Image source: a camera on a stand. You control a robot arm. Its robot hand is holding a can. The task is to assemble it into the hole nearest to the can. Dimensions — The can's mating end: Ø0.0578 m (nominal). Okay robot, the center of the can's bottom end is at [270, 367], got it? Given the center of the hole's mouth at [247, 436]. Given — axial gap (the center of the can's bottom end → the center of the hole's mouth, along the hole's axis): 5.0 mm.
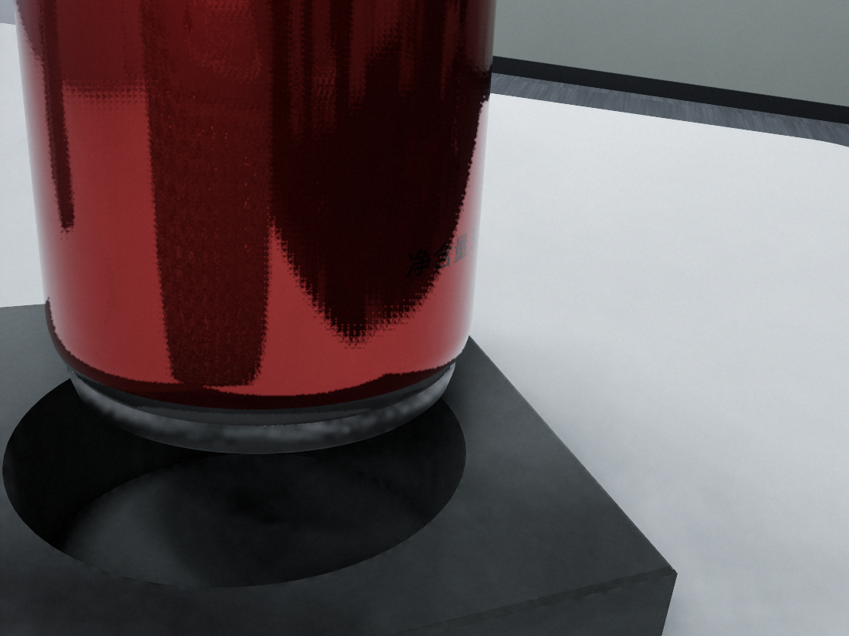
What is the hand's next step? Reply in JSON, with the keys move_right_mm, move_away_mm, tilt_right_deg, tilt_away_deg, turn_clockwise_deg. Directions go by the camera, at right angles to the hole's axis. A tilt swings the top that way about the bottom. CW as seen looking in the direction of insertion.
{"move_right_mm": -3.2, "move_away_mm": -10.3, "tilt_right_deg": 0, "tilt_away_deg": -5, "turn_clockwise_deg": 0}
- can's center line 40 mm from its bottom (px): [267, 87]
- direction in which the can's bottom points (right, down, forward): [-0.08, 0.92, 0.38]
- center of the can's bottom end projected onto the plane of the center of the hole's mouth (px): [270, 397]
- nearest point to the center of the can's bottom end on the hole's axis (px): [247, 404]
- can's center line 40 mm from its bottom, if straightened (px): [270, 93]
